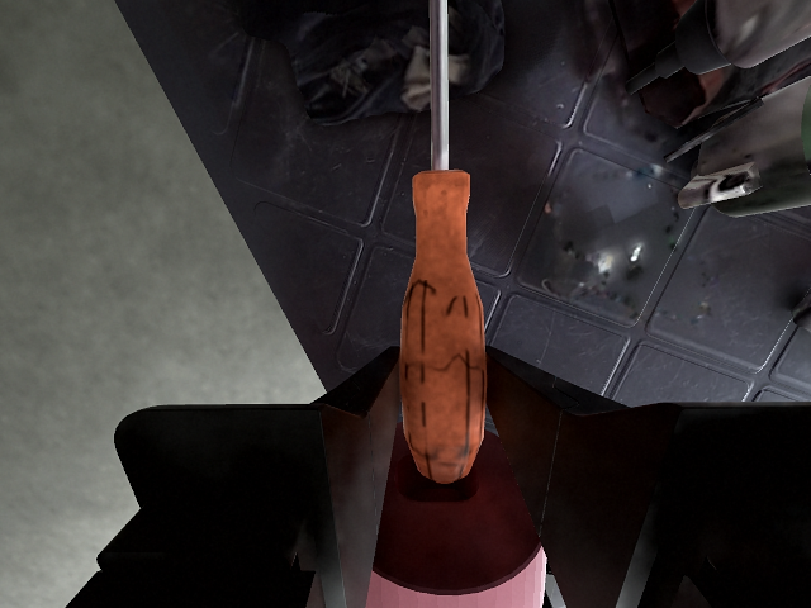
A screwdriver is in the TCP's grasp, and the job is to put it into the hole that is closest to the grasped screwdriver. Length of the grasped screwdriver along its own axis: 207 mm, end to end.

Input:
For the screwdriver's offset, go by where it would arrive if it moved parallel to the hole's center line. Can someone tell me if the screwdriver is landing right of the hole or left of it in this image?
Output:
It's landing right of it.

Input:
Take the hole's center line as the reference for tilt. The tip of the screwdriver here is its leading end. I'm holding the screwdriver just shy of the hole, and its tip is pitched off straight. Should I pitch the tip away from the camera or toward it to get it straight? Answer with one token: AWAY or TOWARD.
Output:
AWAY

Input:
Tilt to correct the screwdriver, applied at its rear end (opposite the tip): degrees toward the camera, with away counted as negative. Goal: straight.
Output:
3°
